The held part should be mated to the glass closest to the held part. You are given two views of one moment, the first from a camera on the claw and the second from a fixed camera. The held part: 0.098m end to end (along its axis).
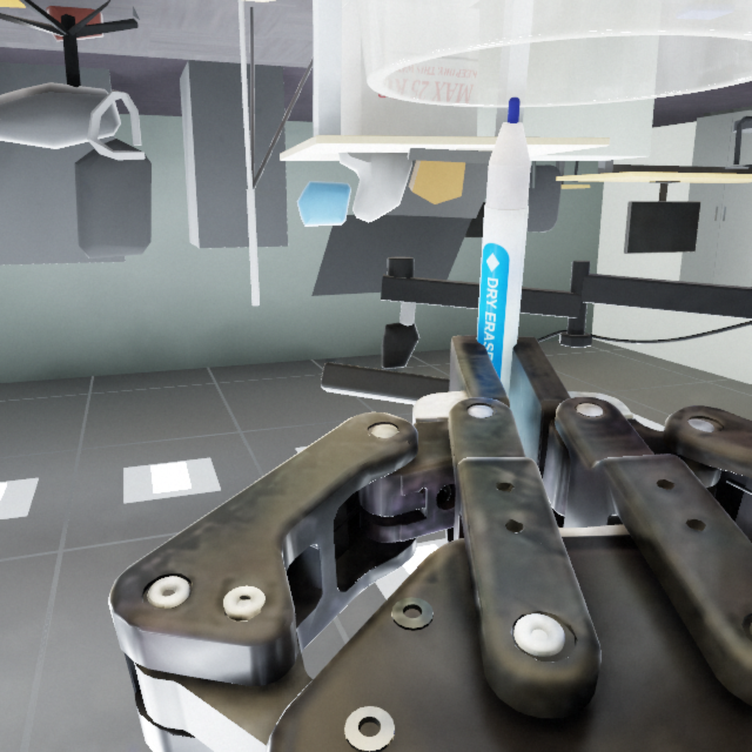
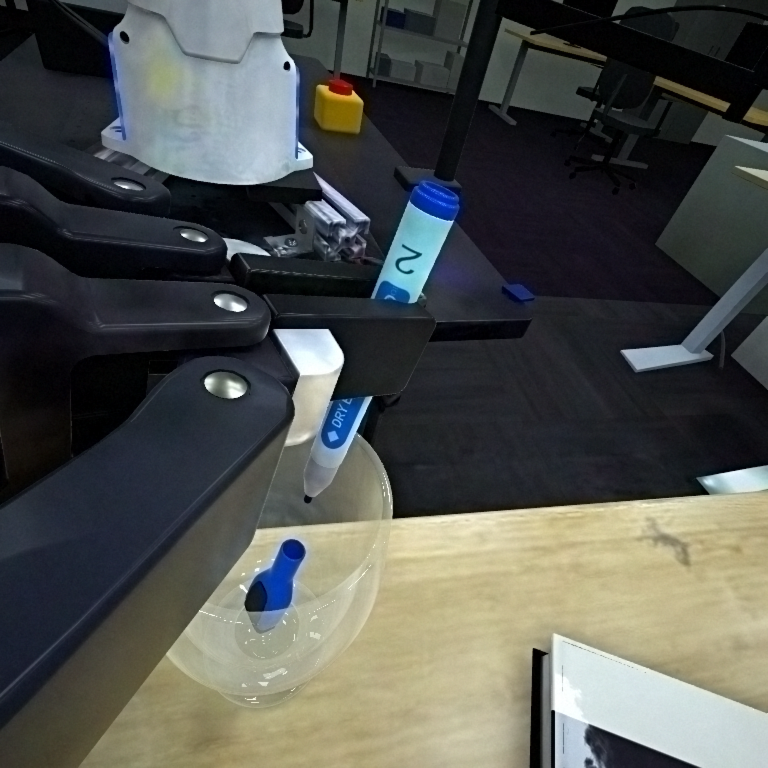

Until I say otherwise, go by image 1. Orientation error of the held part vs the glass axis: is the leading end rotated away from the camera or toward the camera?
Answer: Toward

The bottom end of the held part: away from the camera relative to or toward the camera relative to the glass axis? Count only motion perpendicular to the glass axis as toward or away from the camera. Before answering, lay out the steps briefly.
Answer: Image 1: leading end at (514, 96), glass at (568, 80)
Image 2: leading end at (306, 501), glass at (272, 491)
Let g be the gap along the axis, d the offset away from image 1's camera, and s the offset to the right in image 1
s ≈ -10.4 mm
In image 1 it looks 2.5 mm out along the axis: 0.99 g + 0.15 d + 0.01 s = 2.5
In image 2 it looks 10.6 mm across the axis (right is positive): 0.81 d - 0.59 s = 10.6
Solving: g = 1.8 mm, d = 5.5 mm
Answer: Away

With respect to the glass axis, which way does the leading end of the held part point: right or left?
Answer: Right
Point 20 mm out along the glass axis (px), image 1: (563, 187)
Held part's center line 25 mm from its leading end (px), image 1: (505, 218)
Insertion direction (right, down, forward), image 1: [-0.02, -0.97, -0.25]
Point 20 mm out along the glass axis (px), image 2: (273, 452)
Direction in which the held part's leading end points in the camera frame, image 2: [-0.36, 0.75, 0.56]
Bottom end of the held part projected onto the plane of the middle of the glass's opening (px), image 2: (306, 504)
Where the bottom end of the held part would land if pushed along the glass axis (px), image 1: (515, 87)
